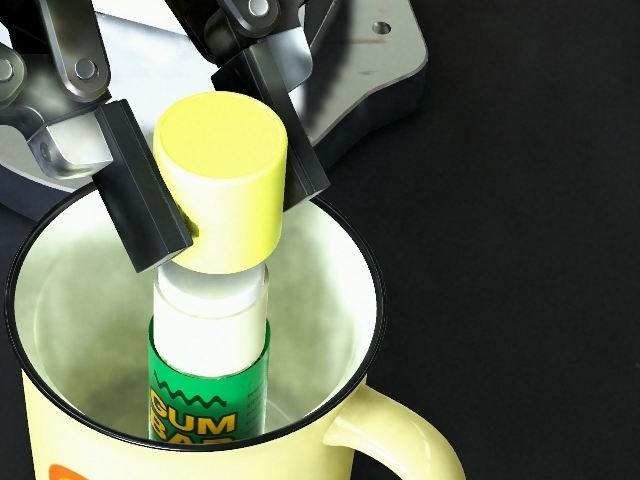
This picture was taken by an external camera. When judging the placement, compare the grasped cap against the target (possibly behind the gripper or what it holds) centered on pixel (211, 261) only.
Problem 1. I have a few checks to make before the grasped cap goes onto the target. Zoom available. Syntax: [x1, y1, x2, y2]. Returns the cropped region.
[60, 70, 360, 370]
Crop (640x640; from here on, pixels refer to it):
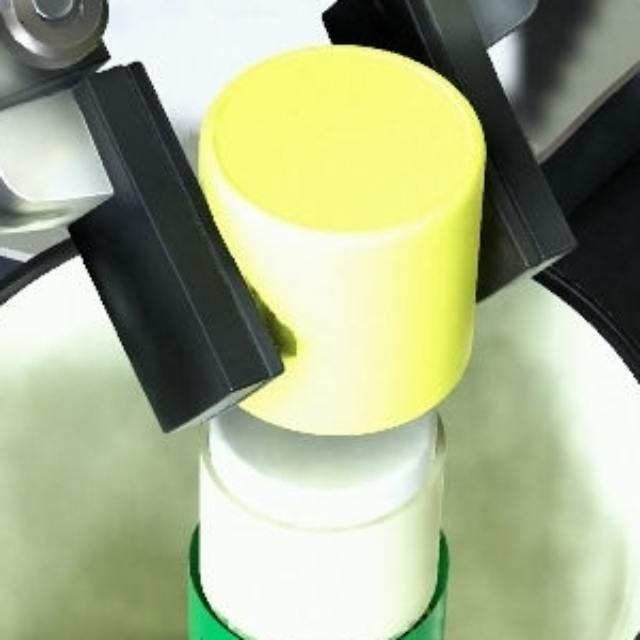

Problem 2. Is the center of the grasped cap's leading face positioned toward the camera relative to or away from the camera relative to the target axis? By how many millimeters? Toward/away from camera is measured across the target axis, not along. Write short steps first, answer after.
Leading end at [334, 333], target at [323, 409]
Gap along the axis ≈ 5.2 mm
Pushed straight on, it lands at [333, 365]
Its miss has a component of 43.8 px away from the camera
Scale that way ≈ 6.75 px/mm
Offset = 43.8 / 6.75 = 6.5 mm
=> away, 6.5 mm

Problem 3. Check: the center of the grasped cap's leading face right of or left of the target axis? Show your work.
Leading end at [334, 333], target at [323, 409]
Gap along the axis ≈ 5.2 mm
Pushed straight on, it lands at [333, 365]
Its miss has a component of 8.9 px right
Scale that way ≈ 9.14 px/mm
Offset = 8.9 / 9.14 = 1.0 mm
=> right

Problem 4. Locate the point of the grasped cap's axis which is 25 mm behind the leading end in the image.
[341, 170]

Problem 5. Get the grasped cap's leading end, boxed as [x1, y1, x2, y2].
[196, 235, 472, 436]

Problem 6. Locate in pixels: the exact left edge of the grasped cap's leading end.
[195, 328]

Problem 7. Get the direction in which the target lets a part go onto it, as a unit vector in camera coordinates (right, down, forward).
[-0.05, 0.68, 0.73]

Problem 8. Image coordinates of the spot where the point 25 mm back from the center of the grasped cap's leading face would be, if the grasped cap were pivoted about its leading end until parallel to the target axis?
[338, 170]

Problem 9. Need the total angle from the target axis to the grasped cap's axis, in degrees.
1 deg
